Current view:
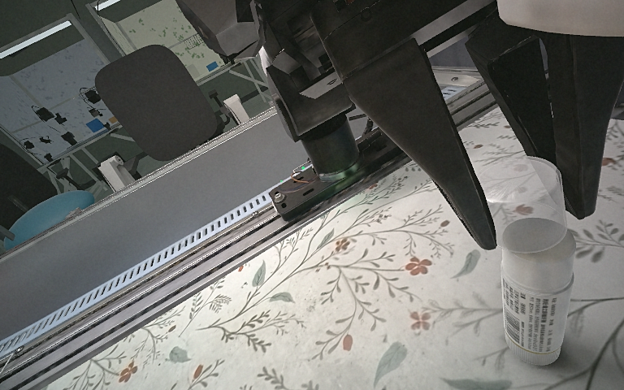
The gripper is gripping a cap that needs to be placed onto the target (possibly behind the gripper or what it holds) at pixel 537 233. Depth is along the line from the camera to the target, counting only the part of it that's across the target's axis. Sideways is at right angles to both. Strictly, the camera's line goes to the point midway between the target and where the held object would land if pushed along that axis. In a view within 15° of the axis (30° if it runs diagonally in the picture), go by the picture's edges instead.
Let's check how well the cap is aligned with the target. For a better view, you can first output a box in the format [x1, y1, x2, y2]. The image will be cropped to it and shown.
[460, 130, 620, 290]
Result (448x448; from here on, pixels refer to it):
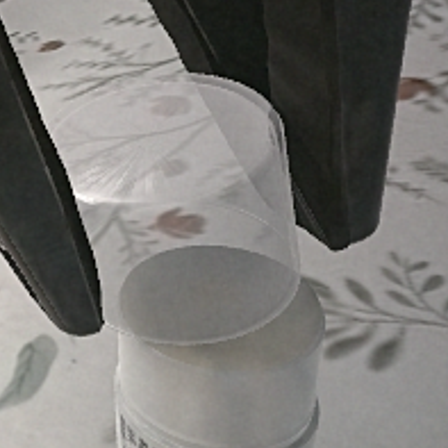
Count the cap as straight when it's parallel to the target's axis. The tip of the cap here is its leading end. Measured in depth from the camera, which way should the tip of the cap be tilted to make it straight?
Toward the camera
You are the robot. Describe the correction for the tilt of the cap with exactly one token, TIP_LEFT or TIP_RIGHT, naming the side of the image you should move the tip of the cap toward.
TIP_LEFT
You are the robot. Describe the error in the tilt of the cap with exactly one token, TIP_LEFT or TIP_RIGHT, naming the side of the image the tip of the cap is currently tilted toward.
TIP_RIGHT
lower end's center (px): (174, 267)
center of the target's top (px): (215, 289)
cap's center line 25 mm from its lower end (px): (146, 138)
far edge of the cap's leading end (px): (177, 199)
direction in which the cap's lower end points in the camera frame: [0.52, 0.69, 0.50]
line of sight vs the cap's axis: 39.7 deg
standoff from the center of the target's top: 6.7 mm
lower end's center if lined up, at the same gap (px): (217, 257)
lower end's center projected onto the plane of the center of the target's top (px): (174, 299)
